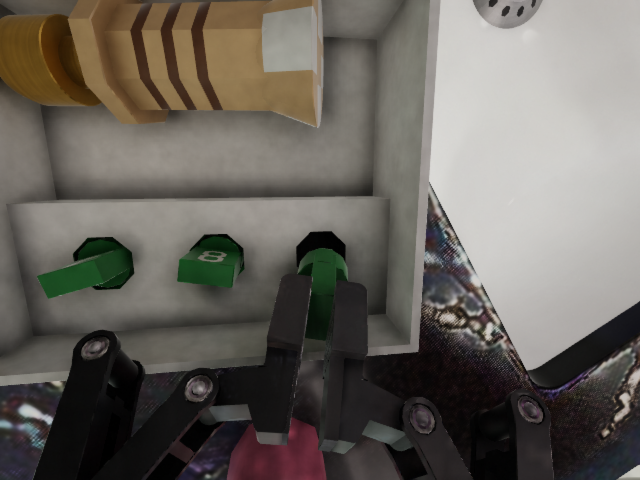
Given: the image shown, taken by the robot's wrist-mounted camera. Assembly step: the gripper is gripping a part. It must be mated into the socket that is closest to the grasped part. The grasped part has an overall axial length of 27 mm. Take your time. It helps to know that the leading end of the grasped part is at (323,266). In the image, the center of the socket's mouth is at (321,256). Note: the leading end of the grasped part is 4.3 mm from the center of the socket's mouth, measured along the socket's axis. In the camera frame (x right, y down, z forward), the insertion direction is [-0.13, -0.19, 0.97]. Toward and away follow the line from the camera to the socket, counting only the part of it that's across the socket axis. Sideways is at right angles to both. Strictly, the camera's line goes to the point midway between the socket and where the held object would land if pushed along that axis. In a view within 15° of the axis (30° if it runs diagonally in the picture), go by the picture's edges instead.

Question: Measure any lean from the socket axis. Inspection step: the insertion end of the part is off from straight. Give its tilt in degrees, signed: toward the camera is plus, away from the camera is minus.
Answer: 8°
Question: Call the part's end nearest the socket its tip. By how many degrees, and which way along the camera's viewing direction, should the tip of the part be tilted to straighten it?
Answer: 8° away from the camera
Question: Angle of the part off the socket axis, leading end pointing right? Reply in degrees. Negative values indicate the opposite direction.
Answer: 16
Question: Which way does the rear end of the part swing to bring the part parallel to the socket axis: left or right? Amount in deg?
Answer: Right, 16°
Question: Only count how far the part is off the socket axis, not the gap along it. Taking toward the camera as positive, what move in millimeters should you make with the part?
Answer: 2.4 mm
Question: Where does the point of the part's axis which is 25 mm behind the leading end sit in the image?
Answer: (318,313)
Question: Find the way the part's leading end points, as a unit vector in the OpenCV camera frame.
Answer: [0.06, -0.43, 0.90]
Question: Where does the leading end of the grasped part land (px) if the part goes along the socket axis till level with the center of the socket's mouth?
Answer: (321,263)
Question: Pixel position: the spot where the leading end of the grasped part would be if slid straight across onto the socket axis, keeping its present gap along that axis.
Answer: (322,259)
